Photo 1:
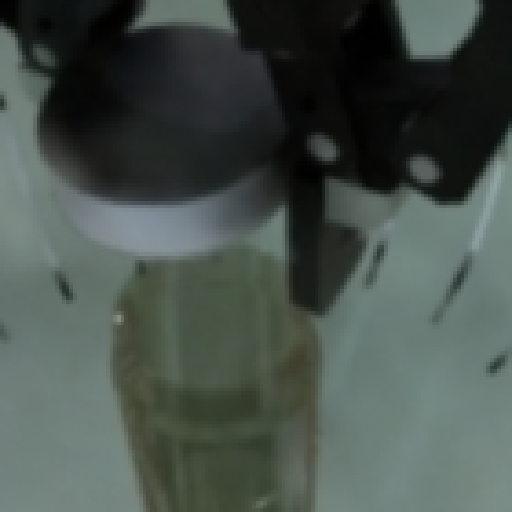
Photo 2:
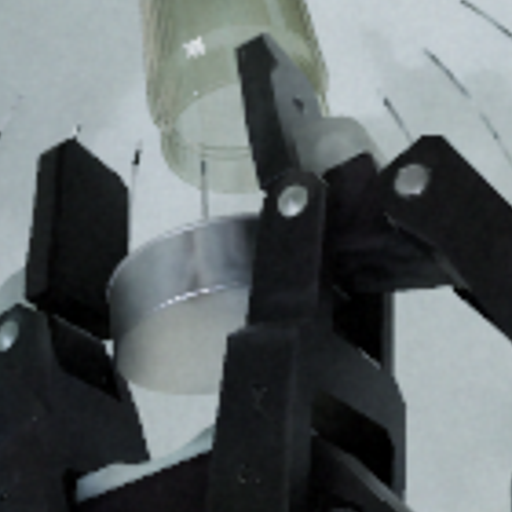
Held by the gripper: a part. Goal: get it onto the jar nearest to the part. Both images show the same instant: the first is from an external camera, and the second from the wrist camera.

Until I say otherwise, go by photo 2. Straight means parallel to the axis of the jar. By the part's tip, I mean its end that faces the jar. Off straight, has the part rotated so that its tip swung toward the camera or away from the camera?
Toward the camera
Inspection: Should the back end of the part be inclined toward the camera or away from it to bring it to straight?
The back end should be inclined 4° toward the camera.
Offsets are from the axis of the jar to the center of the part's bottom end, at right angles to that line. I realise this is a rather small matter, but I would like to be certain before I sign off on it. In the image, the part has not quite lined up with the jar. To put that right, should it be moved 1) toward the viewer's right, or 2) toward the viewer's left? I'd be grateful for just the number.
1
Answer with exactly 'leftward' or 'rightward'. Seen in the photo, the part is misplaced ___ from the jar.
leftward
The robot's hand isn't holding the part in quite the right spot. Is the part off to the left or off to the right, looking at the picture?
It's off to the left.
